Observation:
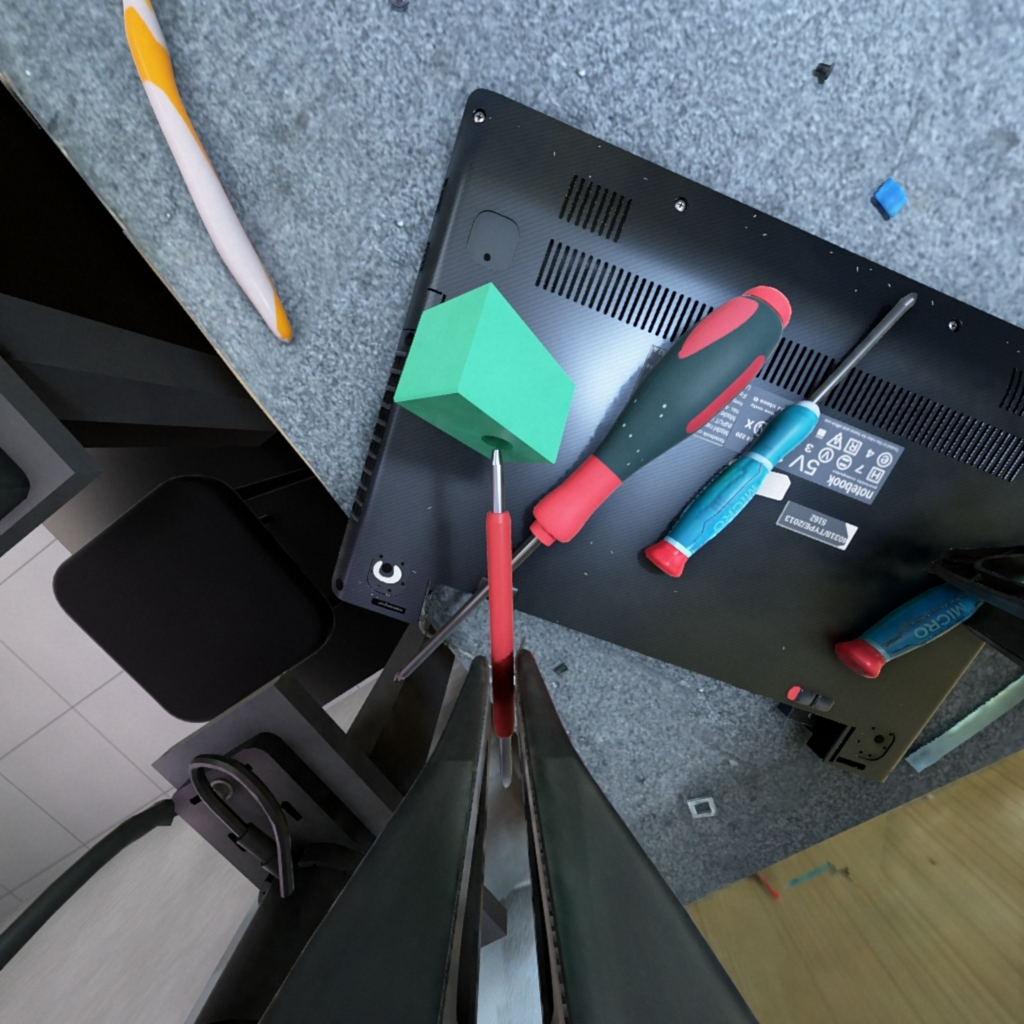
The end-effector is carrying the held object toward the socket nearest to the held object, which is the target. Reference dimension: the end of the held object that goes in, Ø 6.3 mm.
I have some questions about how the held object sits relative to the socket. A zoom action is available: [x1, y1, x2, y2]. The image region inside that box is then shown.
[410, 430, 540, 560]
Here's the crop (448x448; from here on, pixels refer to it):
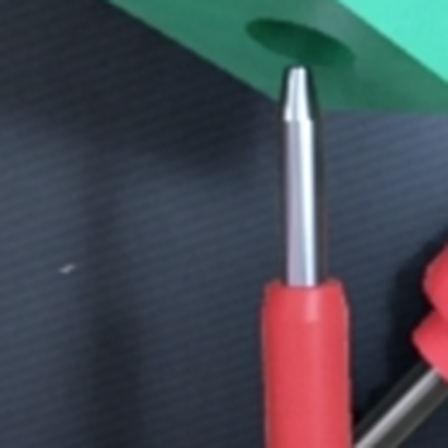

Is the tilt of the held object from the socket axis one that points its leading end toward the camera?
yes

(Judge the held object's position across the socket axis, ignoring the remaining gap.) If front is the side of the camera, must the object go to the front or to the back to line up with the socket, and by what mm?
To the front, 3.5 mm.

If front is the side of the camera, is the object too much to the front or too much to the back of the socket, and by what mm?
Too much to the back, 3.5 mm.

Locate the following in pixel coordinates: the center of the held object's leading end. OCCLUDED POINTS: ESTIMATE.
x=297, y=66

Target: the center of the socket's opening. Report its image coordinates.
x=300, y=44

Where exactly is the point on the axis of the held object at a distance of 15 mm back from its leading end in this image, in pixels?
x=303, y=263

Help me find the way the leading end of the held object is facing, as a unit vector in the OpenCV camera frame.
[-0.02, -0.99, -0.17]

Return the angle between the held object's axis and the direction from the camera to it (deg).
89.2°

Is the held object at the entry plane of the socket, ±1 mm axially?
yes

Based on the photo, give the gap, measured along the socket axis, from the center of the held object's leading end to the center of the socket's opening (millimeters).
0.6 mm

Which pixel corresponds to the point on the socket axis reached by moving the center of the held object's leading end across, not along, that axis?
x=298, y=52

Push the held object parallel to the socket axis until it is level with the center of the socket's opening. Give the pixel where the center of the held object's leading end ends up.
x=299, y=58

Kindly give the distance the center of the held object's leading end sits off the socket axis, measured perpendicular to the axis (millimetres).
3.5 mm

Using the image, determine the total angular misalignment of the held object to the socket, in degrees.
23.9°
